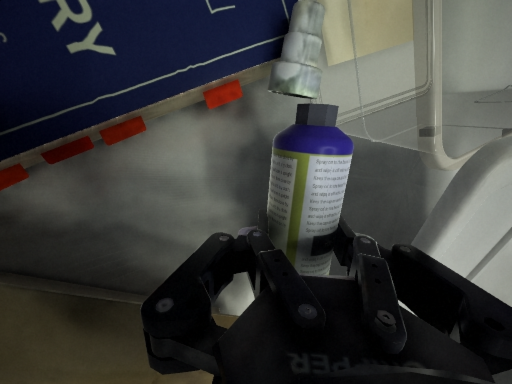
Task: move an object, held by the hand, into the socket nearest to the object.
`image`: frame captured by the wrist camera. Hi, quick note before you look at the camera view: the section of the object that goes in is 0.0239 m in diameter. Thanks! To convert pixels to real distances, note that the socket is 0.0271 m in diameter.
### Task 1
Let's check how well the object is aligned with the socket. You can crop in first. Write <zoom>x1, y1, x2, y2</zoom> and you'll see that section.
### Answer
<zoom>220, 70, 400, 250</zoom>
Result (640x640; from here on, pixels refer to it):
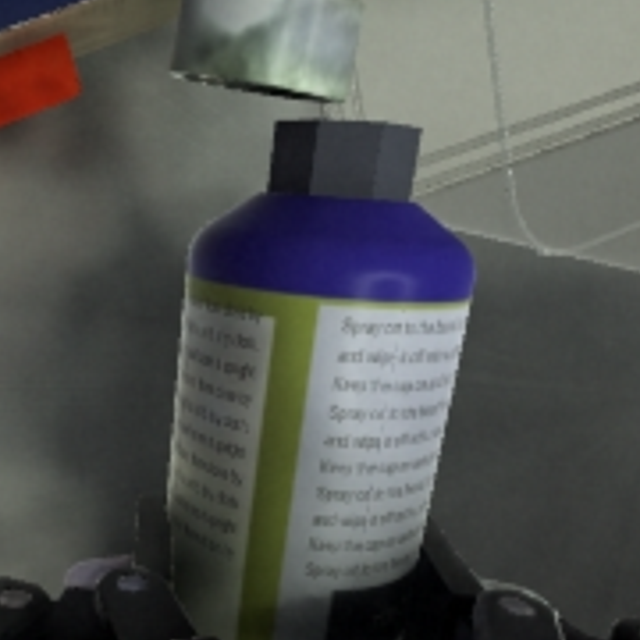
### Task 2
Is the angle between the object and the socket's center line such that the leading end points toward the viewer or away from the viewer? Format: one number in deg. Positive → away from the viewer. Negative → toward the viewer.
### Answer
4
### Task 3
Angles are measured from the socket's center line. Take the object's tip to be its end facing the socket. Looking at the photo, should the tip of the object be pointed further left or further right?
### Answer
It should be pointed further right.
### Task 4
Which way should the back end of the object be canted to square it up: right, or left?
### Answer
It should be canted left.
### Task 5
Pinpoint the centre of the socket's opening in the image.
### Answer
(255, 88)
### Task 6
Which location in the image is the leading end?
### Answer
(345, 126)
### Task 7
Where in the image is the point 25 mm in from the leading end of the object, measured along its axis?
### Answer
(325, 273)
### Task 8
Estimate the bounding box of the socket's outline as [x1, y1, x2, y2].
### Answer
[179, 75, 333, 101]
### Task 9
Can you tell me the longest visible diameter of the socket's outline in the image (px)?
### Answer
156
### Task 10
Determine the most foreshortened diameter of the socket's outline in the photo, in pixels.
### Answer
8
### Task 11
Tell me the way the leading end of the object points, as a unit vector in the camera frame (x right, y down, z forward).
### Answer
[0.06, -0.95, -0.31]
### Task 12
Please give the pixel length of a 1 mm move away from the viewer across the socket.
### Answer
0.4
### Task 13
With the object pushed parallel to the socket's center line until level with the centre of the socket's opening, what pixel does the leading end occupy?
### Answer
(351, 103)
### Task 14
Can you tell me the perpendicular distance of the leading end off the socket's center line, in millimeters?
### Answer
16.6
